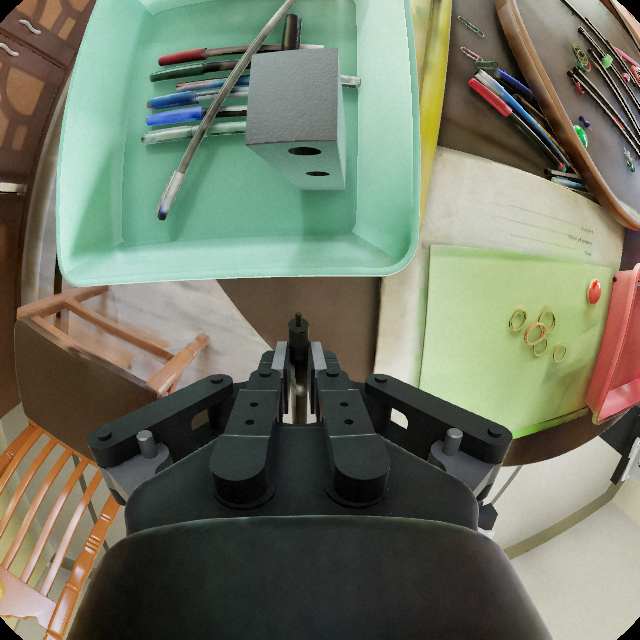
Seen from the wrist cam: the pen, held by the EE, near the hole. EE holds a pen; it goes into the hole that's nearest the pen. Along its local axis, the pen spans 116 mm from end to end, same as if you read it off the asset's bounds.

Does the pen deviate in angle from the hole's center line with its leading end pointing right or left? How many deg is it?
0.2 degrees right

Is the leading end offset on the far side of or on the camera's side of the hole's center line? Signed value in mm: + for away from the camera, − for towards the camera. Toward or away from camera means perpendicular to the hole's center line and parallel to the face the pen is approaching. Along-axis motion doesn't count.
+4

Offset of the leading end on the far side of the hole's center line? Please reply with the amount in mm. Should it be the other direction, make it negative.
+4

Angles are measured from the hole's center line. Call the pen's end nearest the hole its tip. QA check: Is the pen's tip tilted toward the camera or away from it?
The tip is tilted 26.7° toward the camera.

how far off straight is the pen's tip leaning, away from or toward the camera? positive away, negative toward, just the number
-26.7°

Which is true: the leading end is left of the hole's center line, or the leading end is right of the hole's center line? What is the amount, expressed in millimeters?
2 mm left

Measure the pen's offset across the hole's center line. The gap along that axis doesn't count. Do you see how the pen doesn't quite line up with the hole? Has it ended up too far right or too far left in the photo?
It's ended up too far left.
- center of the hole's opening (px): x=304, y=151
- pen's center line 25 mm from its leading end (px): x=298, y=350
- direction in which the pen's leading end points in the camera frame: [0.05, -0.73, -0.68]
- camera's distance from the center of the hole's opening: 12.7 cm
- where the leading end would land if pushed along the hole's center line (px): x=300, y=154
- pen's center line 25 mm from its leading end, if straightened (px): x=298, y=365
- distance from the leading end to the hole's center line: 5 mm
